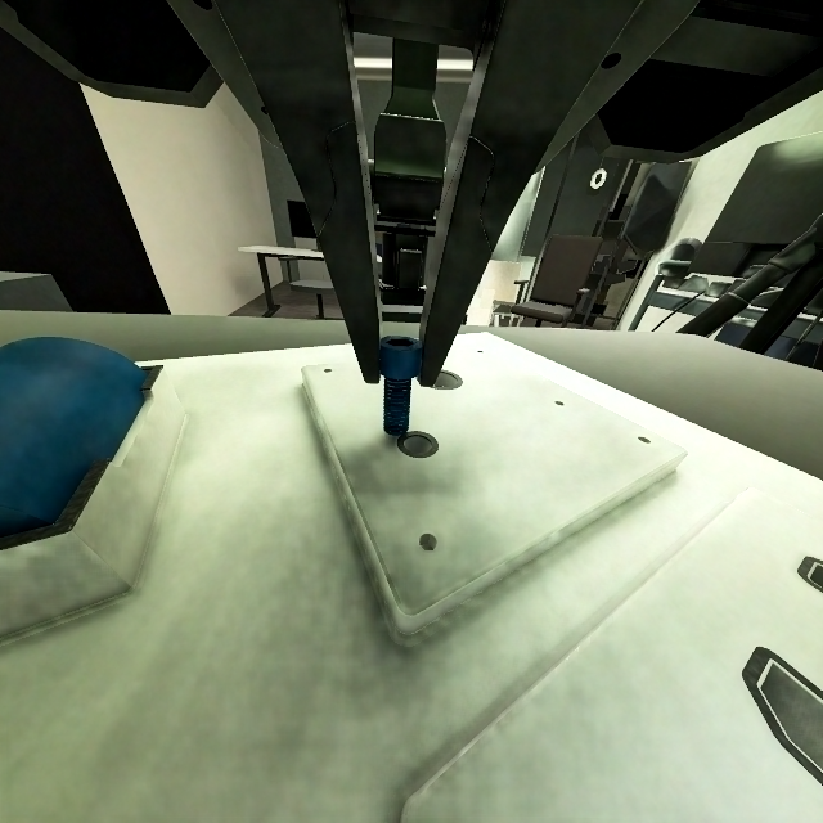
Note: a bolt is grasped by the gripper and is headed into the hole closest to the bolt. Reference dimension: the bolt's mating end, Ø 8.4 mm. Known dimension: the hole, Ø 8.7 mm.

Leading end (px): [396, 429]
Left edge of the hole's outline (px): [403, 442]
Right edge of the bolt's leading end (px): [408, 430]
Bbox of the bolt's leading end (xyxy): [383, 421, 408, 436]
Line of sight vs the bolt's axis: 54°
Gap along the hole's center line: 0.7 mm
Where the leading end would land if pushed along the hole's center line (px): [396, 430]
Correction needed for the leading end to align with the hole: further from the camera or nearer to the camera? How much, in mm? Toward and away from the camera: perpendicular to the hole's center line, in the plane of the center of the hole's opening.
Nearer, 5.6 mm
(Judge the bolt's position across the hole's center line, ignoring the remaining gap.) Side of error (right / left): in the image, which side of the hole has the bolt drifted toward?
Left
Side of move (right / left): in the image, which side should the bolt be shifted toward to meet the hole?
Right
